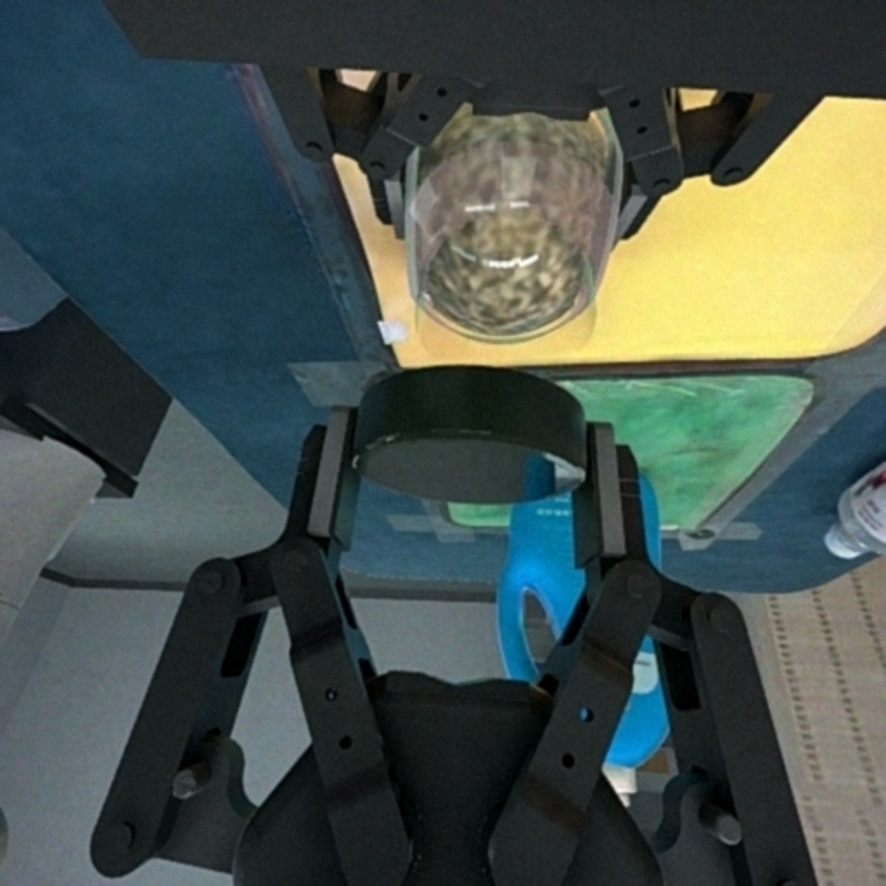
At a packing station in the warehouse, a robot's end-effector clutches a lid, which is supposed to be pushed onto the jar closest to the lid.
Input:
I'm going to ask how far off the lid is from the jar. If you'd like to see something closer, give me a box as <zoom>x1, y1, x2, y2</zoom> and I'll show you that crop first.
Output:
<zoom>330, 200, 660, 530</zoom>
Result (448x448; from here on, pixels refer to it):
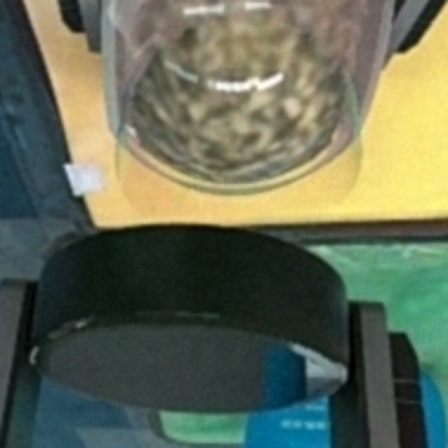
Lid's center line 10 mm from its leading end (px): (188, 340)
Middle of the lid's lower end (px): (190, 297)
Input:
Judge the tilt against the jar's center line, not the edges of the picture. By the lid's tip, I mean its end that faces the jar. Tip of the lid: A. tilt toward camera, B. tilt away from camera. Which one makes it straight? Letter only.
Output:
B
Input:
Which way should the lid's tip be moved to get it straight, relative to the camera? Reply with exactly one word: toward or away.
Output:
away
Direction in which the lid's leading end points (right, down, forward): [0.07, -0.93, 0.35]
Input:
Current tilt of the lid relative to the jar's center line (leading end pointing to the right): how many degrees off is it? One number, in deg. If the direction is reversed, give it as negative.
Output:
+1
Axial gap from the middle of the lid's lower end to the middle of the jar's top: 49 mm
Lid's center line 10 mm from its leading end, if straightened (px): (188, 337)
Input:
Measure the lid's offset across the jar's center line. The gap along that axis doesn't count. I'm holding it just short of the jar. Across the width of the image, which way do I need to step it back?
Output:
To the right.
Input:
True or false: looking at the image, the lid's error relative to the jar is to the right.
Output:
False
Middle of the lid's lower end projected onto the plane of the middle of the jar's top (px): (199, 138)
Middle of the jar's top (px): (235, 140)
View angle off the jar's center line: 43°
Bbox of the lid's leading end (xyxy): [39, 220, 346, 347]
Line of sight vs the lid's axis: 66°
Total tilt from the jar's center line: 11°
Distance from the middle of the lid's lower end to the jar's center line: 9 mm
